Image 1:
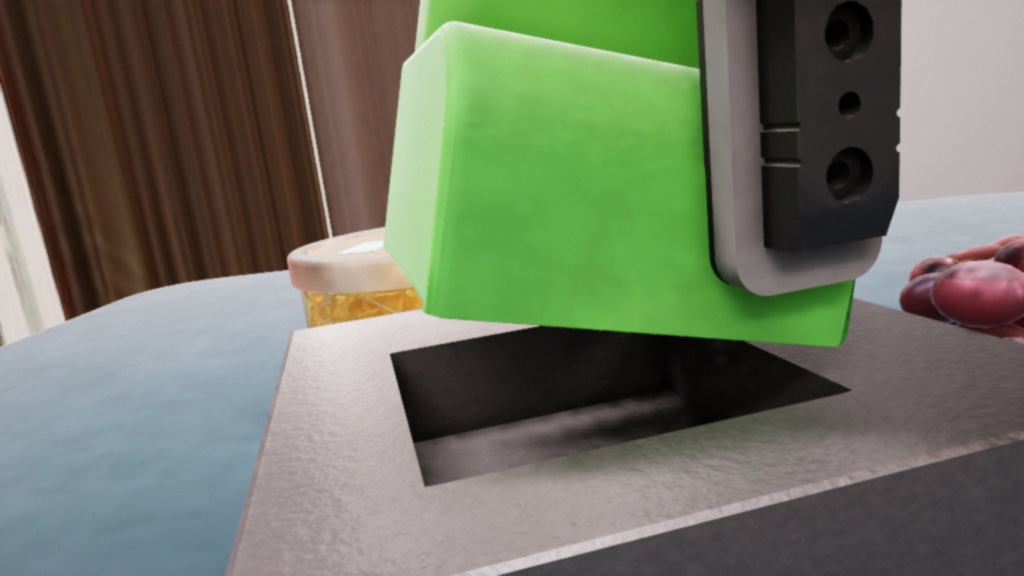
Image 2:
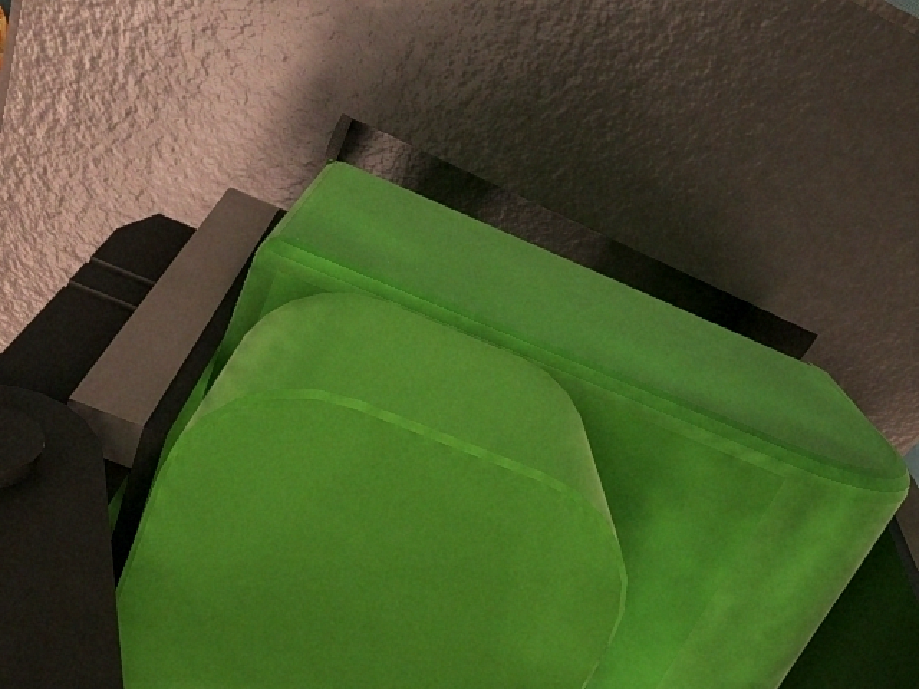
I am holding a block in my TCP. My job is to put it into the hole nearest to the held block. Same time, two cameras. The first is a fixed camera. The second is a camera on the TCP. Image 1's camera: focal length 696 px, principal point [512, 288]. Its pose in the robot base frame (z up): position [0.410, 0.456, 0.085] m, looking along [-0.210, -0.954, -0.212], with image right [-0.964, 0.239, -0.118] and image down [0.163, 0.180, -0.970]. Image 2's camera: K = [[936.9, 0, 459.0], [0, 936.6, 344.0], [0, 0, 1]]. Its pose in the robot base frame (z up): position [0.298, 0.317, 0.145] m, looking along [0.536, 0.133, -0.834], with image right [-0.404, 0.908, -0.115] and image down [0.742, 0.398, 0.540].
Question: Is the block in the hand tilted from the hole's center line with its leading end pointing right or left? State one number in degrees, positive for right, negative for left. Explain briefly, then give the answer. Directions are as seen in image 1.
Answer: Leading end at [574, 289]
30 mm back along its center line: [600, 117]
If it were straight, that would be at [557, 116]
The difference has a component of 43.9 px right
At about 5.93 px/mm, that's 43.9 / 5.93 = 7.4 mm
Its rear end leans asin(7.4 / 30) = 14° that way, so its leading end points left
Answer: -14
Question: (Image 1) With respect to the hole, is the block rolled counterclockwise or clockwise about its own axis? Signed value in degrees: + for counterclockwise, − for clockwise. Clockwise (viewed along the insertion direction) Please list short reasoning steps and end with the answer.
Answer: Across its leading end, its midline runs from [397, 272] to [728, 303]
Matched to the hole, that would run from [397, 272] to [730, 303]
So it's rolled about 1° counterclockwise
Answer: 1
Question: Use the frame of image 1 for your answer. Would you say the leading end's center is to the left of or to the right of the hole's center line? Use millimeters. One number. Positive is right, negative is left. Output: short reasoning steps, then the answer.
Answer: Leading end at [574, 289], hole at [578, 368]
Gap along the axis ≈ 15.1 mm
Pushed straight in, it lands at [582, 369]
Its miss has a component of 4.7 px right
Scale that way ≈ 5.48 px/mm
Offset = 4.7 / 5.48 = 0.9 mm
Answer: 0.9
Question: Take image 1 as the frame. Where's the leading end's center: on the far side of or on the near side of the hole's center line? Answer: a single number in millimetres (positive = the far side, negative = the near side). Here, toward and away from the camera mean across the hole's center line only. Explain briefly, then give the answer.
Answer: Image 1: leading end at [574, 289], hole at [578, 368]
Image 2: leading end at [474, 488], hole at [477, 416]
Let g be the gap along the axis, d the offset away from image 1's camera, and s the offset to the right in image 1
s ≈ 0.9 mm
In image 1 it looks 14.1 mm out along the axis: 0.94 g + 0.33 d = 14.1
In image 2 it looks 1.0 mm across the axis (right is positive): -0.82 d + 0.57 s = 1.0
Solving: g = 15.2 mm, d = -0.6 mm
Answer: -0.6
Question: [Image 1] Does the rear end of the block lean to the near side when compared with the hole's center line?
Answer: No
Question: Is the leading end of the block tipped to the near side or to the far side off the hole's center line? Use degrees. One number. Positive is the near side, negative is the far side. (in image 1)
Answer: 4
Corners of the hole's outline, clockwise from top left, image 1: [389, 353], [661, 303], [853, 390], [424, 487]
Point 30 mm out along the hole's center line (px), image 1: [561, 206]
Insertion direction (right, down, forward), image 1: [0.12, 0.97, 0.21]
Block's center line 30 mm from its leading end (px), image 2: [480, 642]
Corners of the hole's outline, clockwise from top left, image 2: [340, 112], [819, 335], [576, 634], [198, 482]
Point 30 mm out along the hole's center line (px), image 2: [451, 578]
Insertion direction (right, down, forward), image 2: [0.11, -0.54, 0.83]
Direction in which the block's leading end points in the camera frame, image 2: [0.00, -0.34, 0.94]
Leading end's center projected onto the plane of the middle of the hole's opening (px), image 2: [485, 415]
